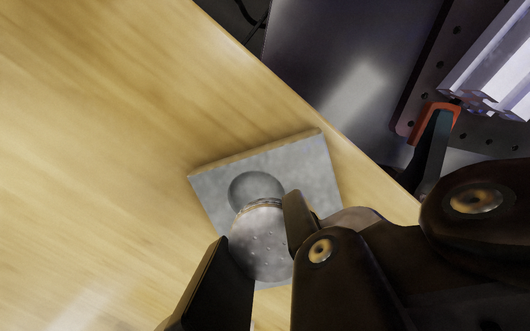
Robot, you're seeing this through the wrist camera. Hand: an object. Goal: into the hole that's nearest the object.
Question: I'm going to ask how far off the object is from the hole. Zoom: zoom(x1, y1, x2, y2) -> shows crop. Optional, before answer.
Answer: zoom(190, 120, 370, 300)
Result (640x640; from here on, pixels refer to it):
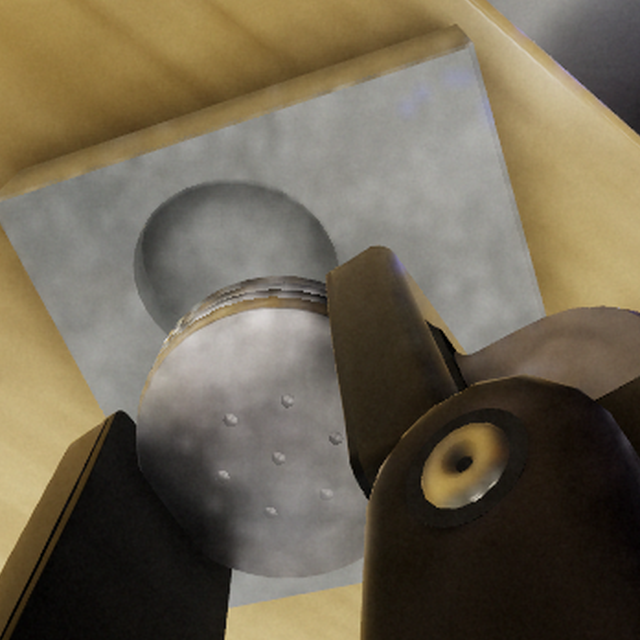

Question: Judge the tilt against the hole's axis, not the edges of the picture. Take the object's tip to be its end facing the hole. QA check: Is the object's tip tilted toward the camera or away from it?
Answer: The tip is tilted 13° away from the camera.

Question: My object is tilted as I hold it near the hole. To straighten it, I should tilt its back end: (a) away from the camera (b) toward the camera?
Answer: a

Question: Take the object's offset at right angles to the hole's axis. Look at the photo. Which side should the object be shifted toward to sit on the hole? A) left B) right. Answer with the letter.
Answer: A

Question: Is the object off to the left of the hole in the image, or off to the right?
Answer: It's off to the right.

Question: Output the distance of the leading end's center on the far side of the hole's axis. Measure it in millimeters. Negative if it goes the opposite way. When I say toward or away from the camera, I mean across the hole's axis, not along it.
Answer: -10

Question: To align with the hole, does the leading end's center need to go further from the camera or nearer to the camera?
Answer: further
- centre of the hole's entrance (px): [235, 275]
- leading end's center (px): [282, 406]
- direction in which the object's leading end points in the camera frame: [0.06, -0.15, 0.99]
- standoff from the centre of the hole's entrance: 43 mm
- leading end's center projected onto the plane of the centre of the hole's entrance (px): [296, 232]
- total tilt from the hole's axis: 13°
